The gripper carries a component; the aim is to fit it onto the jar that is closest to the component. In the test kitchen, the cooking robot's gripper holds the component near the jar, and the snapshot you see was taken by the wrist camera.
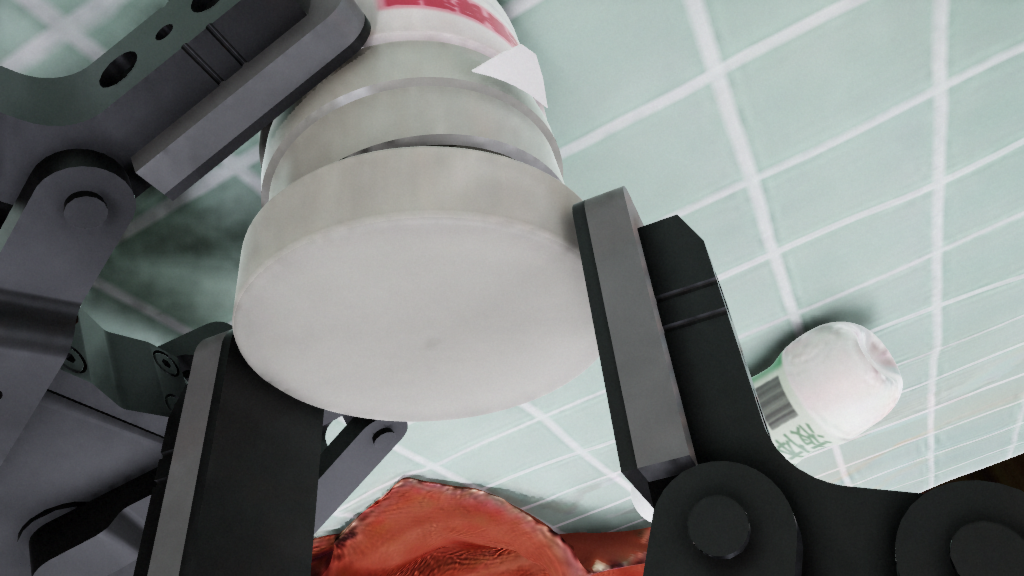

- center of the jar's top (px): (428, 252)
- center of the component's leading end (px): (429, 276)
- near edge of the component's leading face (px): (402, 145)
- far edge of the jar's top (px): (444, 335)
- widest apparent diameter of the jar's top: 306 px
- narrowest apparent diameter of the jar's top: 201 px
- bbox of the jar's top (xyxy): [270, 133, 574, 338]
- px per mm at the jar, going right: 6.6
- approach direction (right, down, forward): [-0.21, -0.78, 0.59]
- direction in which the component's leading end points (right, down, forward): [-0.10, -0.81, 0.58]
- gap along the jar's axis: 4 mm
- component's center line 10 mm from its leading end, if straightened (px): (439, 330)
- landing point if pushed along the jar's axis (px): (425, 255)

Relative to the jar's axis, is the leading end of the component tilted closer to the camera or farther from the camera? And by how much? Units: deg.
1.8 degrees closer

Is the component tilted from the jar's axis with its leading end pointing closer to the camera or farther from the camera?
closer

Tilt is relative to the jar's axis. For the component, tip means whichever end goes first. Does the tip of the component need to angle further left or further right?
Further left

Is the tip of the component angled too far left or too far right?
Too far right

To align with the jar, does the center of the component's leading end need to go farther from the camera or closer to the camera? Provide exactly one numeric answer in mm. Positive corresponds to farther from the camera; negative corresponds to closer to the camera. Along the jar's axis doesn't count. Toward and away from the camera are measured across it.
-1

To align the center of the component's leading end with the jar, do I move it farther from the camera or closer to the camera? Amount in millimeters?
1 mm closer
